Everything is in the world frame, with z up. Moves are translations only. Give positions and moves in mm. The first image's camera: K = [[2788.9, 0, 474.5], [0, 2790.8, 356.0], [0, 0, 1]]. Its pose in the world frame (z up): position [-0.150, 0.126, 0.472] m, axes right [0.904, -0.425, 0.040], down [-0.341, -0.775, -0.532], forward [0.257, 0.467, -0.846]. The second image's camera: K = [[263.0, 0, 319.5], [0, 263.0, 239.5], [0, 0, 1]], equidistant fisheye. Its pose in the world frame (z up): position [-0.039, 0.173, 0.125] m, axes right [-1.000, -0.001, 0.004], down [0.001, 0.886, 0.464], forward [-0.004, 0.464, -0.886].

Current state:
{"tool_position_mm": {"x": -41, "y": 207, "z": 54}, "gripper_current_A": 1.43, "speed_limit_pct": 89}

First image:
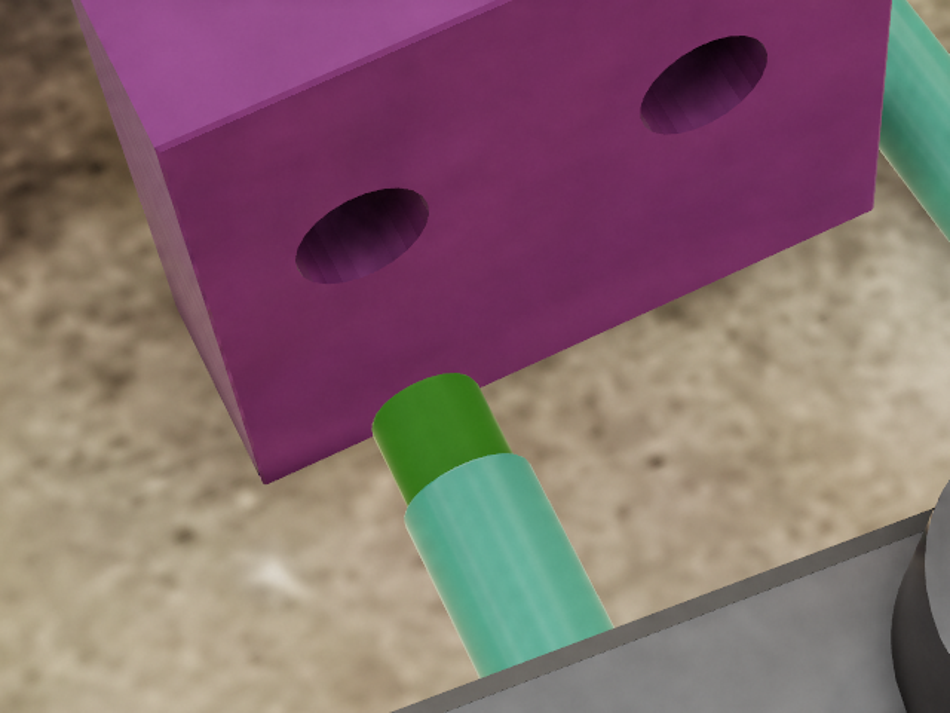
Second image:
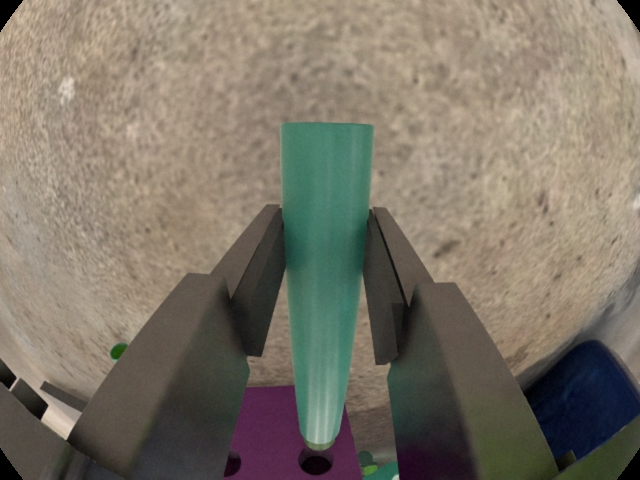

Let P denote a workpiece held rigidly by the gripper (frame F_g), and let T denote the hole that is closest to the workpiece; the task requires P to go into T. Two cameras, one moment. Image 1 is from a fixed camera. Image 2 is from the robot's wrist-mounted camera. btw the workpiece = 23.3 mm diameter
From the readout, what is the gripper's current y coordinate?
207
